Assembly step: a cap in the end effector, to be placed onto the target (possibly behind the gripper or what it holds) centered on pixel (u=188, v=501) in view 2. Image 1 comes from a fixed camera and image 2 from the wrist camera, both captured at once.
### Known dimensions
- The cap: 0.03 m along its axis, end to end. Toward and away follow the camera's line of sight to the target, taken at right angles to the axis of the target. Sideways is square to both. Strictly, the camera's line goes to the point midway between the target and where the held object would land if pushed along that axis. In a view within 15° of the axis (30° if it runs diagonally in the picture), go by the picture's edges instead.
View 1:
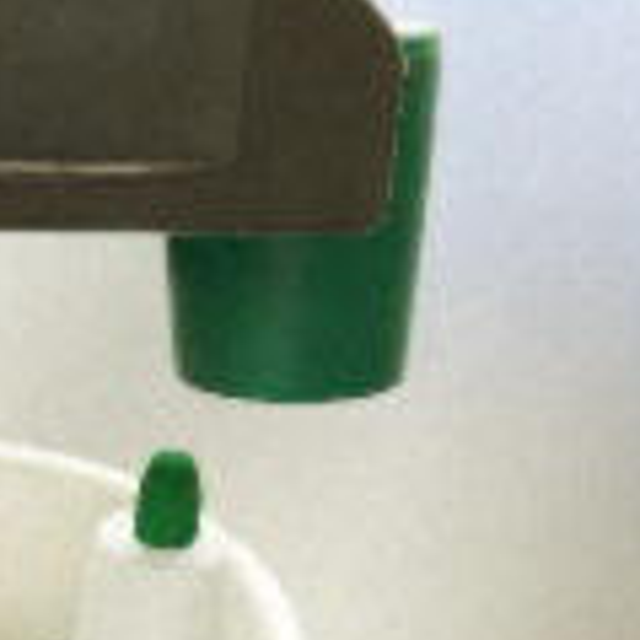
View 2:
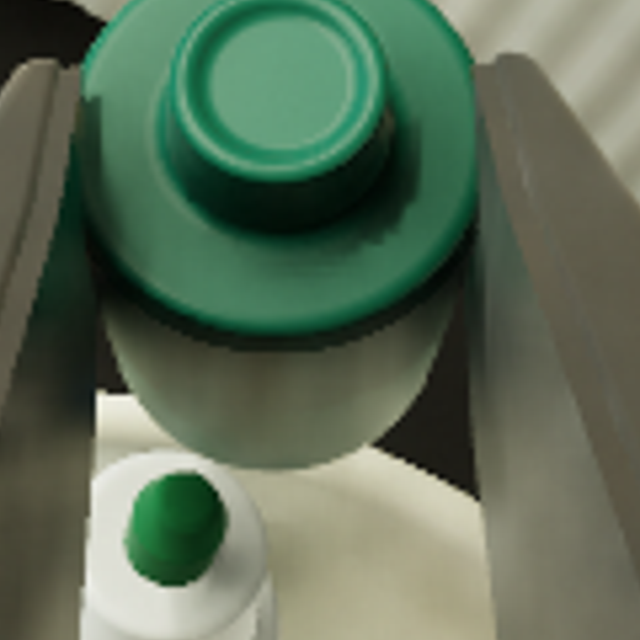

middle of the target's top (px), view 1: [171, 455]
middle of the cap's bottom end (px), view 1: [287, 377]
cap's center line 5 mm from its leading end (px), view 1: [290, 309]
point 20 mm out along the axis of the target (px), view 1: [169, 202]
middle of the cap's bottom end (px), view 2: [275, 317]
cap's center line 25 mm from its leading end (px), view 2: [271, 116]
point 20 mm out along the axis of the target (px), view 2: [250, 401]
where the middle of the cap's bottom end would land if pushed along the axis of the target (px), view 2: [253, 356]
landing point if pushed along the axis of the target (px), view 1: [285, 464]

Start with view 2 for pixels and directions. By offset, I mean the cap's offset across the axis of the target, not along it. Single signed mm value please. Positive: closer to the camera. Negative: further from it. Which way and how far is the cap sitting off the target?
-8.8
